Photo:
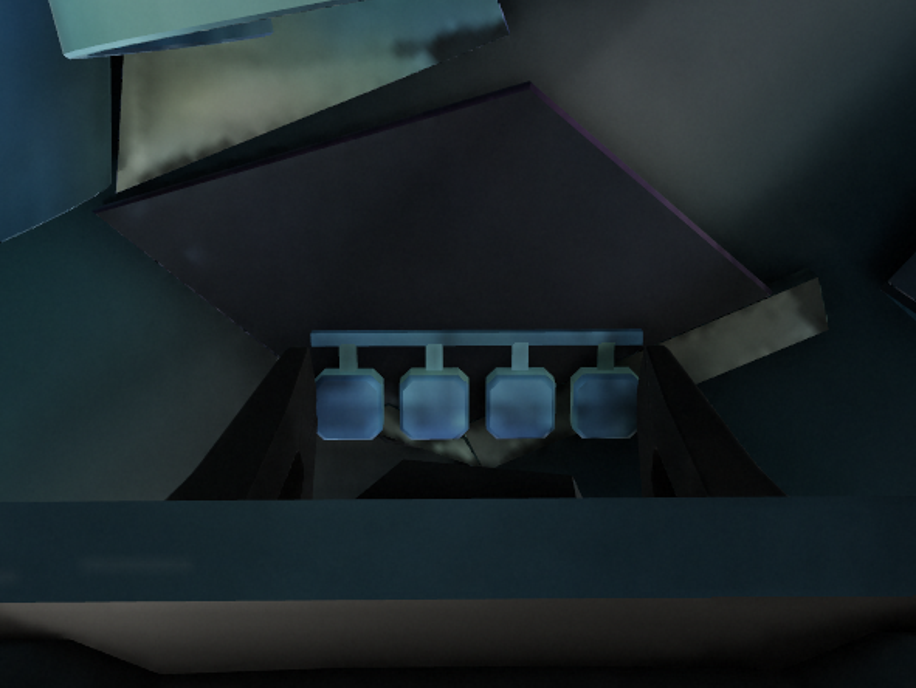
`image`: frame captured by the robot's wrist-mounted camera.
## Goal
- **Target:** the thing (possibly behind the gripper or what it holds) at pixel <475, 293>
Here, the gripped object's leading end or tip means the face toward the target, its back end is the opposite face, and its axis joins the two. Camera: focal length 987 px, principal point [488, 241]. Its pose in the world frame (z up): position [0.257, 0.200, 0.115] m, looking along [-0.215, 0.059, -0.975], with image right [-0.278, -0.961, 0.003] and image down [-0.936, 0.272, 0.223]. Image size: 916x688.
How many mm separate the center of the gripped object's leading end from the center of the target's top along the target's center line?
1.1 mm

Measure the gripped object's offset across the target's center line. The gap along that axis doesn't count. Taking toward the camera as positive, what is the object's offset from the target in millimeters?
-13.9 mm

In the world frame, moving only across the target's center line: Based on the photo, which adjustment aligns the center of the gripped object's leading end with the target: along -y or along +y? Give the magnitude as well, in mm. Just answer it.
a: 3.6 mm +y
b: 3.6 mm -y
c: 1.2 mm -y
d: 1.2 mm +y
b

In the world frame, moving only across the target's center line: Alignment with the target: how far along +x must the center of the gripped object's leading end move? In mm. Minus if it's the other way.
13.4

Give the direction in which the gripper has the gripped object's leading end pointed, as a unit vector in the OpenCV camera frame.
[-0.02, -0.19, 0.98]

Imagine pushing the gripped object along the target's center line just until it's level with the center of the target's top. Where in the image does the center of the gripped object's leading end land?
[477, 377]

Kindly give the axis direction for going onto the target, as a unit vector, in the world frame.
[0.00, 0.00, -1.00]

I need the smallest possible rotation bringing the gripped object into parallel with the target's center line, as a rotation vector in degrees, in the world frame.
[-1, -2, 0]

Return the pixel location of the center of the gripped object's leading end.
[477, 380]

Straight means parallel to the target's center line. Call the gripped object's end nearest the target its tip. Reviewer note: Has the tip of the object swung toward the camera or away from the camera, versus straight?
The tip has swung 2° away from the camera.

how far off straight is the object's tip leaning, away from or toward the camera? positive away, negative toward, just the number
+2°
